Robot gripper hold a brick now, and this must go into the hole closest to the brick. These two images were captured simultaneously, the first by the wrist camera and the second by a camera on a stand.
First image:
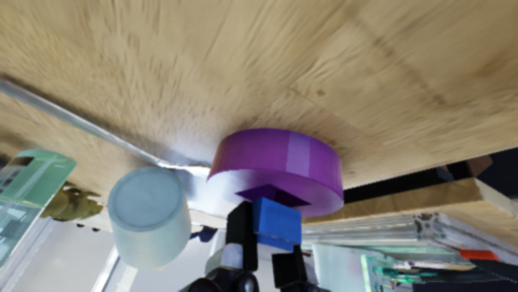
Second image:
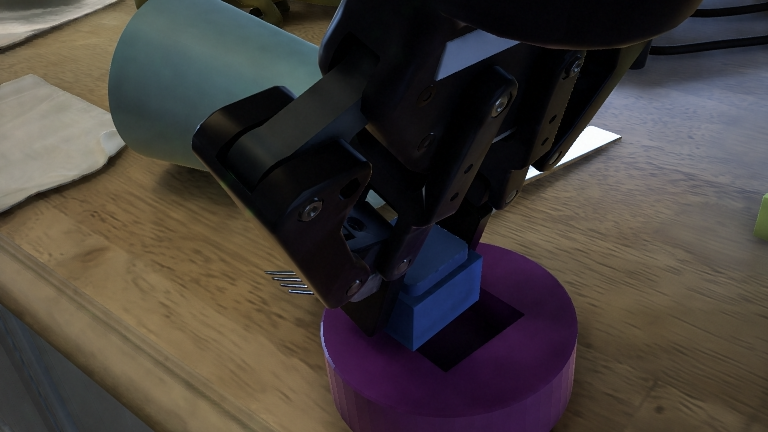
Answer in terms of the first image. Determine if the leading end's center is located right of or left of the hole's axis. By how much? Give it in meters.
left, 0.0017 m

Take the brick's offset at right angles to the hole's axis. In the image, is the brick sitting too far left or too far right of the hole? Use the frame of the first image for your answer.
Left

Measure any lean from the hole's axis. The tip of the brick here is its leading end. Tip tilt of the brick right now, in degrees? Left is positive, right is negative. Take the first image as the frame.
+3°

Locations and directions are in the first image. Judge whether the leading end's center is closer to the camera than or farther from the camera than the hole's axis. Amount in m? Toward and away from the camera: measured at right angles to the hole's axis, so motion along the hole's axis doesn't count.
farther, 0.0120 m

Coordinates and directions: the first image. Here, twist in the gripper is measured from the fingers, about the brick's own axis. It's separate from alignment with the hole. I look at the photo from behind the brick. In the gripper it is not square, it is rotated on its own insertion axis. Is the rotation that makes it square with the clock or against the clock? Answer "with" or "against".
with

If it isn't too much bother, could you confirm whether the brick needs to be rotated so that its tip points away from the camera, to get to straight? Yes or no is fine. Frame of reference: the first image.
No

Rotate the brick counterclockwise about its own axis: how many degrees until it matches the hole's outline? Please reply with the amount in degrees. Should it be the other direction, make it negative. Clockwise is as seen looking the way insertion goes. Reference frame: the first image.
-5
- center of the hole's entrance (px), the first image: [271, 198]
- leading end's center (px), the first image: [267, 209]
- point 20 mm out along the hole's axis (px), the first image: [266, 232]
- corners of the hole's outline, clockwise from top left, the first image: [233, 193], [269, 183], [313, 204], [272, 209]
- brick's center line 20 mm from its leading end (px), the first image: [264, 242]
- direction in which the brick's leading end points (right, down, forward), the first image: [0.12, -0.80, 0.59]
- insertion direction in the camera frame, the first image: [0.17, -0.84, 0.52]
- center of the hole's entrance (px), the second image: [446, 315]
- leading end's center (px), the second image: [410, 299]
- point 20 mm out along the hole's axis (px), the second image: [444, 267]
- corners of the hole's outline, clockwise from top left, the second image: [369, 315], [447, 266], [525, 314], [446, 373]
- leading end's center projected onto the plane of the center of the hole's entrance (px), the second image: [411, 309]
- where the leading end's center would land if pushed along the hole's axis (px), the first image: [268, 203]

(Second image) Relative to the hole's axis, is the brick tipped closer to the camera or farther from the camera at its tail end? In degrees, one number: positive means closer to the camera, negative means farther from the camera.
4

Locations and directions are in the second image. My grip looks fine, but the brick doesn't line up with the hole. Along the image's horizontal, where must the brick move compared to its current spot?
To the right of it.

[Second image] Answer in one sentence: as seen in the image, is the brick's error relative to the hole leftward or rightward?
Its error is leftward.

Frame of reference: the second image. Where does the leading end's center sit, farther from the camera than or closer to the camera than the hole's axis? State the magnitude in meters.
farther, 0.0037 m
